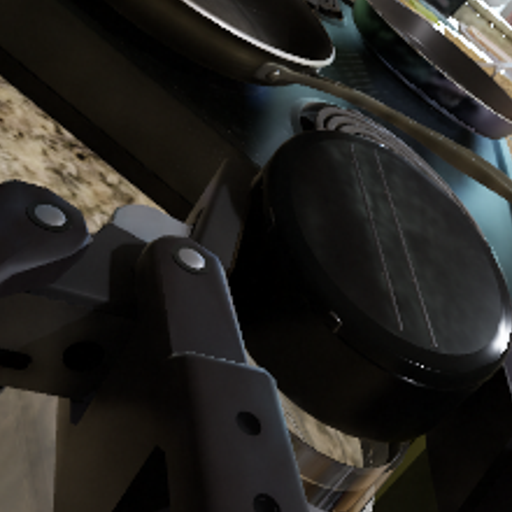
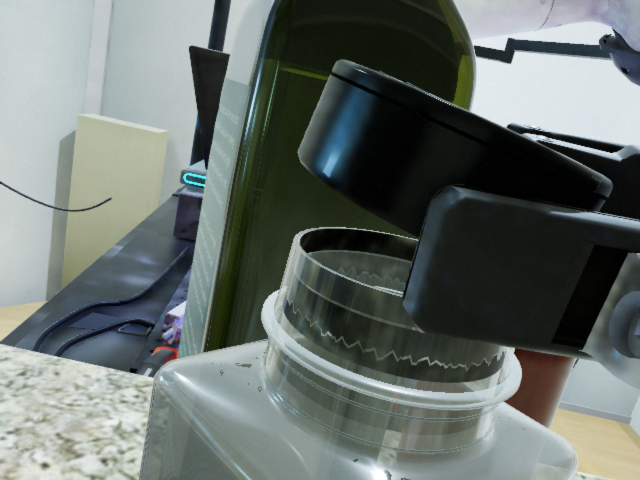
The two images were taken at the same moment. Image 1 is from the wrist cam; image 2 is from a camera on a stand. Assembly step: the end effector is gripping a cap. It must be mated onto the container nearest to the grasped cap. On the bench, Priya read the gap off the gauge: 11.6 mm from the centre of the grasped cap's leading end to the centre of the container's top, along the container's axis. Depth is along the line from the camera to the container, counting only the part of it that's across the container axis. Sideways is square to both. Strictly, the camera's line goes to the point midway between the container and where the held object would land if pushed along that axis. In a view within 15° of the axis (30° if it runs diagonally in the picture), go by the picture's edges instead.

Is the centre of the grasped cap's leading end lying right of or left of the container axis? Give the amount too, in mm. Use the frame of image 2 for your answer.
right, 1 mm

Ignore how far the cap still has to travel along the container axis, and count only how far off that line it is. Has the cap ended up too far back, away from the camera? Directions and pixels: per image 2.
No

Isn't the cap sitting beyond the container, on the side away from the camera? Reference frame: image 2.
No

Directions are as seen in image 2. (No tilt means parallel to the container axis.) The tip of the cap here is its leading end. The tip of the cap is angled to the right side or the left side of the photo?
It is angled to the left side.
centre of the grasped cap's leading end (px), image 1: (339, 300)
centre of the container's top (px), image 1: (316, 353)
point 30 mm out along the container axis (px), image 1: (414, 243)
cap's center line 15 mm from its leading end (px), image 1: (384, 250)
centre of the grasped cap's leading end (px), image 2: (424, 209)
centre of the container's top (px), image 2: (407, 260)
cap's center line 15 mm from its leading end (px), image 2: (460, 139)
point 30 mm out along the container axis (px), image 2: (446, 116)
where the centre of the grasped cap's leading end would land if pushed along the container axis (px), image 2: (409, 264)
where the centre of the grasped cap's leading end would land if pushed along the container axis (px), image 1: (302, 341)

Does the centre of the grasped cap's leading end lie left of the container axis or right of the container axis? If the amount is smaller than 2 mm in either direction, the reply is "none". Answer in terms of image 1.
left
